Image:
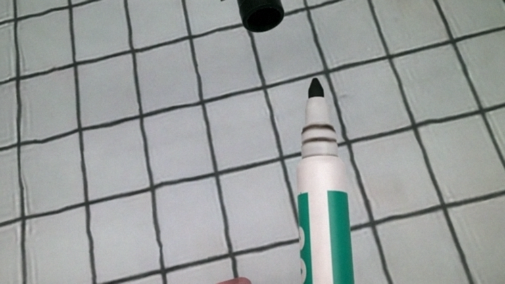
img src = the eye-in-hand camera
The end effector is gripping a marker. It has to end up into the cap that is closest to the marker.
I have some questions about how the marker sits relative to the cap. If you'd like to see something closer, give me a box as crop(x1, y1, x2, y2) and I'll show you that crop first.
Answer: crop(190, 0, 380, 190)
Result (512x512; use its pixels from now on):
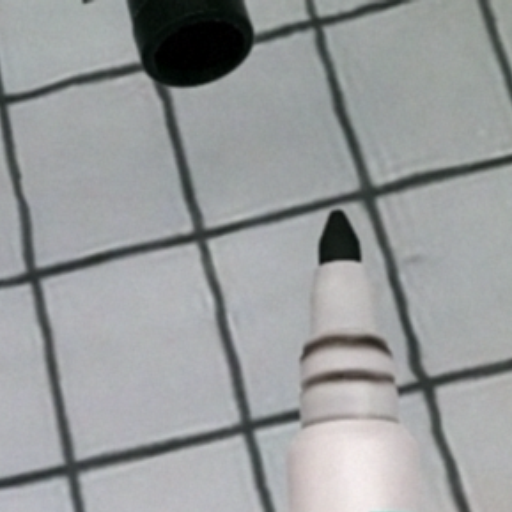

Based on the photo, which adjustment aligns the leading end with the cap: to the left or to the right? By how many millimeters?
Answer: left, 10.6 mm

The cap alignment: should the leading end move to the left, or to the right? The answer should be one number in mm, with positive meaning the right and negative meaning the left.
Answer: -10.6

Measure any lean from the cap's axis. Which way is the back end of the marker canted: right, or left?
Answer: It's canted left.

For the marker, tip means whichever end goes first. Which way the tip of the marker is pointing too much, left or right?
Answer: It points too much to the right.

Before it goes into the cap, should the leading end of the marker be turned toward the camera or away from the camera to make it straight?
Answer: away

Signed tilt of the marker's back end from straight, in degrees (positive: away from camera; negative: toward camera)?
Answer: +6°

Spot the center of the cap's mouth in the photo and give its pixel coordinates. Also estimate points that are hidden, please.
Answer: [199, 52]

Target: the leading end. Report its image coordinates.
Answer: [337, 211]

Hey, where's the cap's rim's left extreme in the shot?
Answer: [155, 68]

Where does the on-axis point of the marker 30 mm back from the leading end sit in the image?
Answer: [351, 439]

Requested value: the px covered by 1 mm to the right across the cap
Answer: 7.3

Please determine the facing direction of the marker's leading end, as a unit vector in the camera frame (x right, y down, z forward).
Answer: [-0.03, -0.96, 0.28]

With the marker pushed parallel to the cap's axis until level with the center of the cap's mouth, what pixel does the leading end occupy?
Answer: [271, 23]

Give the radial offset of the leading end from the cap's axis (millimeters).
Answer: 10.6 mm
